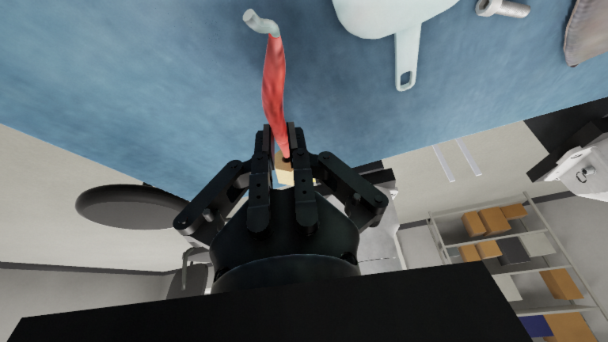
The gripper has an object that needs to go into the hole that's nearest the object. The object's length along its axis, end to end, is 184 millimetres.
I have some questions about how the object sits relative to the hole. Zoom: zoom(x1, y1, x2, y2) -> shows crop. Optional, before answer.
zoom(230, 90, 330, 190)
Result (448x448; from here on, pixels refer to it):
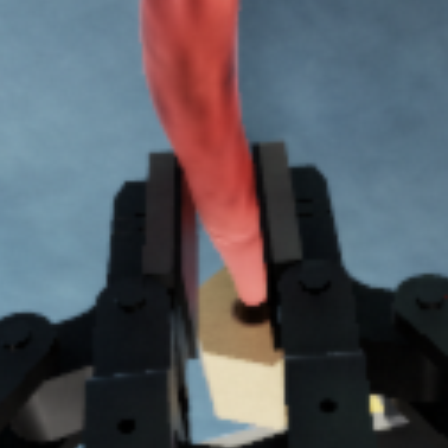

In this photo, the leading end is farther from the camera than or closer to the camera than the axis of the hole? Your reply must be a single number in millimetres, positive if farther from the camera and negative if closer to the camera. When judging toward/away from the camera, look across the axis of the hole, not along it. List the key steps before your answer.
Leading end at (252, 291), hole at (254, 309)
Gap along the axis ≈ 6.1 mm
Pushed straight in, it lands at (254, 303)
Its miss has a component of 5.5 px farther from the camera
Scale that way ≈ 3.03 px/mm
Offset = 5.5 / 3.03 = 1.8 mm
Answer: 1.8

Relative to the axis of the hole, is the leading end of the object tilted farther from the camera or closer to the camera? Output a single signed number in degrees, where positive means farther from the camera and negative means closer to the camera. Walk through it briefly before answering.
If it were straight, the object would be seen about 34° from end-on
It's seen about 19° from end-on
Its back end leans 34 - 19 = 15° closer to the camera, so its leading end points farther from the camera
Answer: 15

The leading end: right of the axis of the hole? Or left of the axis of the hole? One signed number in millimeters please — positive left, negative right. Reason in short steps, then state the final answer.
Leading end at (252, 291), hole at (254, 309)
Gap along the axis ≈ 6.1 mm
Pushed straight in, it lands at (254, 303)
Its miss has a component of 0.2 px left
Scale that way ≈ 3.63 px/mm
Offset = 0.2 / 3.63 = 0.1 mm
Answer: 0.1
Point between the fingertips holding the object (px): (224, 206)
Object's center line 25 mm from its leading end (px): (247, 259)
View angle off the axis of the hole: 33°
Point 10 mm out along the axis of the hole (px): (252, 288)
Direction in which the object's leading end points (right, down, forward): [-0.02, 0.25, 0.97]
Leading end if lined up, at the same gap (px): (253, 296)
